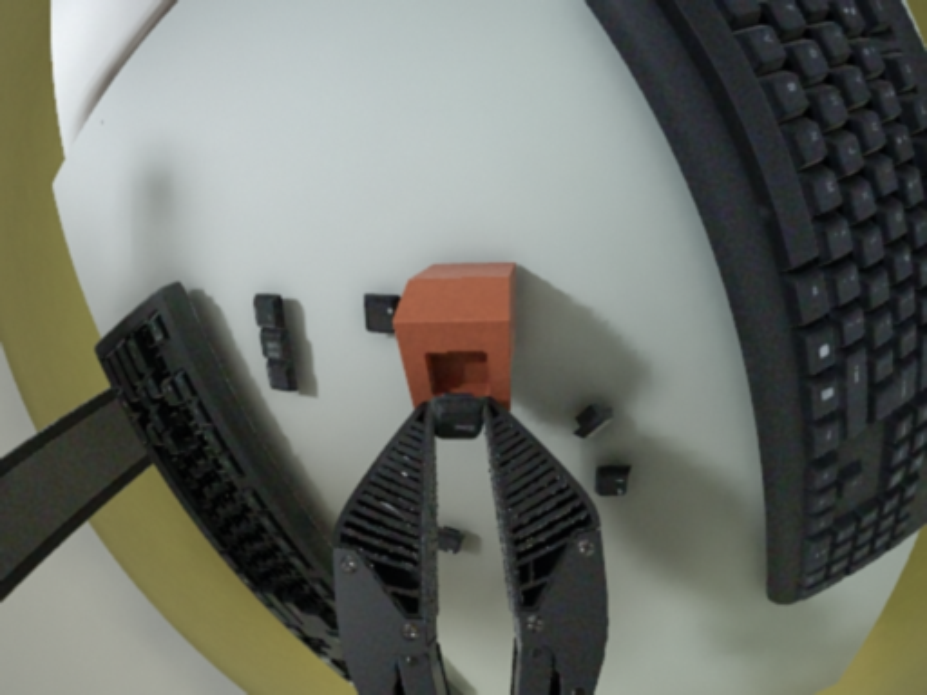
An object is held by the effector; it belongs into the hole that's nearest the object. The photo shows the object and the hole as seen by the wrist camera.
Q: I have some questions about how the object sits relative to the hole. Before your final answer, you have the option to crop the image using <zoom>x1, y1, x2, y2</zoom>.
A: <zoom>380, 330, 570, 520</zoom>
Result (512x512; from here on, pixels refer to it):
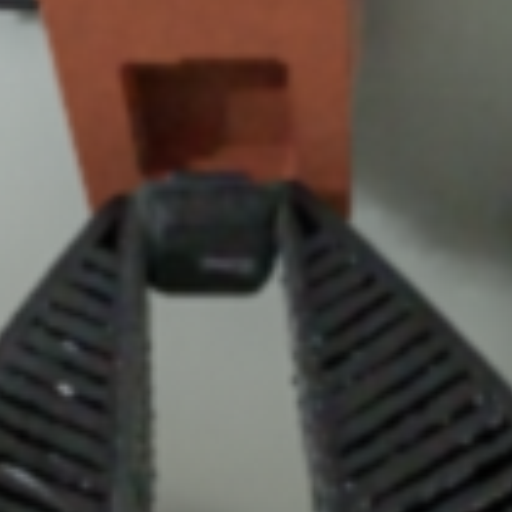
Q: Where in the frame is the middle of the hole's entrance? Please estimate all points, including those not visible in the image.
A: [209, 123]
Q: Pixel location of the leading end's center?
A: [207, 199]
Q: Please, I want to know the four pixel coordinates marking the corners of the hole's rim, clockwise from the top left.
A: [117, 61], [287, 60], [294, 179], [140, 179]
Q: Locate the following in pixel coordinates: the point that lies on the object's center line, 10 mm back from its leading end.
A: [211, 260]
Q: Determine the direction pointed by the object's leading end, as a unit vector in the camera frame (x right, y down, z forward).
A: [-0.05, -0.64, 0.77]
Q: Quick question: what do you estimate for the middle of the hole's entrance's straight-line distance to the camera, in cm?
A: 13.4 cm
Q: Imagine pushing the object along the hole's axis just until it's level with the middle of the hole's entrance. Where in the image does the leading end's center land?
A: [210, 181]
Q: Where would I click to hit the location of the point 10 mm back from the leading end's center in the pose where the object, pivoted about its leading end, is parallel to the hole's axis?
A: [199, 260]
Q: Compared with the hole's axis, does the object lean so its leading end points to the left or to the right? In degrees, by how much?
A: 8° left
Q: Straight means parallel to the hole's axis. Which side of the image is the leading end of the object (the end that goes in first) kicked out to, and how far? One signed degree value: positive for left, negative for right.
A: 8°
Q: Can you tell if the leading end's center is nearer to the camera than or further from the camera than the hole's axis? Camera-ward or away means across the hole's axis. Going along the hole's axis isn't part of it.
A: further
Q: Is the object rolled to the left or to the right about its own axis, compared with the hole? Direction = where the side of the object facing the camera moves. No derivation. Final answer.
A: right
